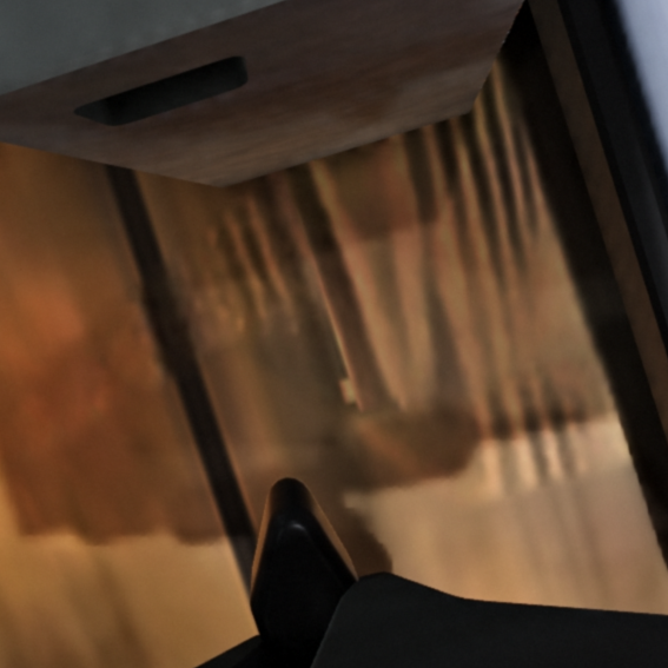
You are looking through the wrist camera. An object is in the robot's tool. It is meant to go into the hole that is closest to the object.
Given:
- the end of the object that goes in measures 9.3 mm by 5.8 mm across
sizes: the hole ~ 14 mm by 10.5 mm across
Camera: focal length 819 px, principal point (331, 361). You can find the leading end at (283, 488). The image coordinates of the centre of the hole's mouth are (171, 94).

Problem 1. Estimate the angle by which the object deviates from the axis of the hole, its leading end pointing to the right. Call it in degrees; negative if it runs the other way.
3
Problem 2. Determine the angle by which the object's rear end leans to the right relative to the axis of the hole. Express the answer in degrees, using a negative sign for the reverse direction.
-3
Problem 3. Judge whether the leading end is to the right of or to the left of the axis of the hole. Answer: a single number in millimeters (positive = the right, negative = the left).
-0.5
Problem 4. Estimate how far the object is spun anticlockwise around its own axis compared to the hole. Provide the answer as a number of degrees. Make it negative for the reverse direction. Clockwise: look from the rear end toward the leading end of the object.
-4
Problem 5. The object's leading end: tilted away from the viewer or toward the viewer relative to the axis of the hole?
Toward
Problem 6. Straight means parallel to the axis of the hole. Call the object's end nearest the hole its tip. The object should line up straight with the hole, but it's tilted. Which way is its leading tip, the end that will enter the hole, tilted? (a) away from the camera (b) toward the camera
b
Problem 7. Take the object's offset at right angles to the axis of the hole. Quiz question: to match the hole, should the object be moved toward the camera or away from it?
Away from it
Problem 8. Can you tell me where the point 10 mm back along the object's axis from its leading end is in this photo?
(309, 598)
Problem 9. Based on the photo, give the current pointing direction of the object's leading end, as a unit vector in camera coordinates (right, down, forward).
[-0.20, -0.95, -0.25]
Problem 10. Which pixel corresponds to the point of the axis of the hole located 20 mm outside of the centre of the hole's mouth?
(243, 334)
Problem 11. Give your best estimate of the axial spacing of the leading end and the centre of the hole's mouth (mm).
32.4 mm
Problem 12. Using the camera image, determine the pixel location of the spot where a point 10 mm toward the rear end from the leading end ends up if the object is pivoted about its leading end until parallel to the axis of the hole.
(318, 603)
